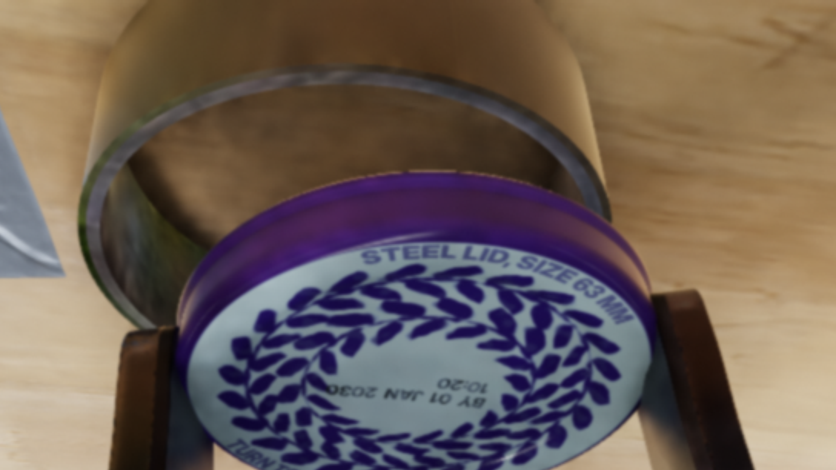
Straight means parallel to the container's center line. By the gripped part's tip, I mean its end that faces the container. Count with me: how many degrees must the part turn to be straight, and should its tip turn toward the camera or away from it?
4 degrees, toward the camera.

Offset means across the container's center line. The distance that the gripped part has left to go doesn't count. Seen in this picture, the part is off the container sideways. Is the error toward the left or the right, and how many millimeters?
Toward the right, 9.8 mm

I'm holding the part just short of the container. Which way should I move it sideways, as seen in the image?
Left.

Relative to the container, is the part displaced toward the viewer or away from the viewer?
Toward the viewer

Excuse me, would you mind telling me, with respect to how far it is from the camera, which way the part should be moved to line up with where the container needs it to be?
Farther from the camera

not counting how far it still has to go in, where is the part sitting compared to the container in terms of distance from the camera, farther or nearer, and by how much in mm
nearer, 5.6 mm
